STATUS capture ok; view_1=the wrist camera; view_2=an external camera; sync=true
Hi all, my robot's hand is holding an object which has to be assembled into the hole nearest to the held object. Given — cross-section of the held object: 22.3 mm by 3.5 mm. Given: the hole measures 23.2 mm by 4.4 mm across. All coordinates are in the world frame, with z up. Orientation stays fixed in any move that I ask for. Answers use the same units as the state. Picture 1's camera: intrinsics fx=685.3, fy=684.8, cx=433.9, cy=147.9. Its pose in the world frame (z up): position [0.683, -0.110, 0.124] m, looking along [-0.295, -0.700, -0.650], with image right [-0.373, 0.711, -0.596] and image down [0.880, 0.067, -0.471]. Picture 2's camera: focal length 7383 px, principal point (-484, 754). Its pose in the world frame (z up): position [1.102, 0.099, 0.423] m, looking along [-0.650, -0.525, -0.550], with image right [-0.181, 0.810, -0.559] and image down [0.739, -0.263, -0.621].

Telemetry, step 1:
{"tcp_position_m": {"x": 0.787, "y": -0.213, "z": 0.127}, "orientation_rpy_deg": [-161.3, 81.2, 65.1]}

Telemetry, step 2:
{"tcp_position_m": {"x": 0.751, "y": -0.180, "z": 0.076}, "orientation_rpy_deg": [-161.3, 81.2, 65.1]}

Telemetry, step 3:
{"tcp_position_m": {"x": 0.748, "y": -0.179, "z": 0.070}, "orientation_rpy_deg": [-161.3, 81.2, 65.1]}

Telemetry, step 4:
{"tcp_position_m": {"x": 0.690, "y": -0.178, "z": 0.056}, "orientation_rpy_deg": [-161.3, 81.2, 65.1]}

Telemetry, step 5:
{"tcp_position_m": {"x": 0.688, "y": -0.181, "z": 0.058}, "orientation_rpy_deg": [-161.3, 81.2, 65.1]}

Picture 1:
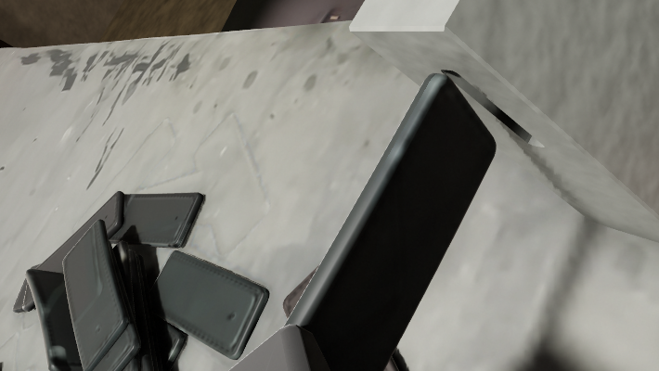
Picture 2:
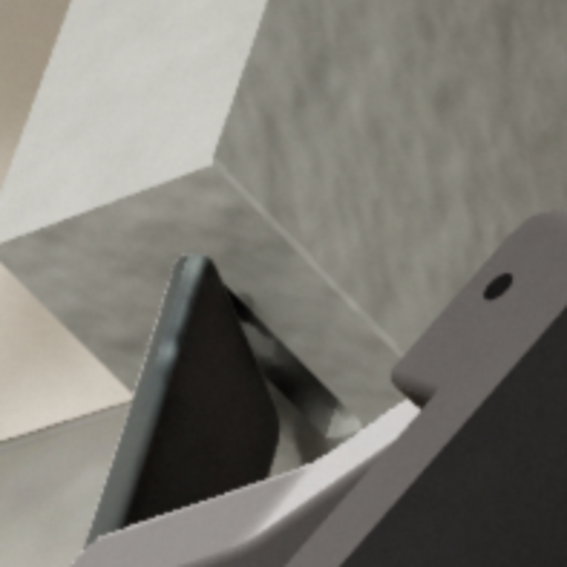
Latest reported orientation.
[-161.3, 81.2, 65.1]

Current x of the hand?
0.688

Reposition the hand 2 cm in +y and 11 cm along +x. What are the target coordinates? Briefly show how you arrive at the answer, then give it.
Now at {"x": 0.688, "y": -0.181, "z": 0.058}
Move by {"x": 0.110, "y": 0.020, "z": 0.000}
x: 0.688 + 0.110 = 0.798
y: -0.181 + 0.020 = -0.161
z: 0.058 + 0.000 = 0.058
So: {"x": 0.798, "y": -0.161, "z": 0.058}

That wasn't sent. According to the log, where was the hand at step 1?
{"x": 0.787, "y": -0.213, "z": 0.127}

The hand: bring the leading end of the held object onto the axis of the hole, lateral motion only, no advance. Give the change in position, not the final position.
{"x": 0.000, "y": -0.001, "z": -0.006}
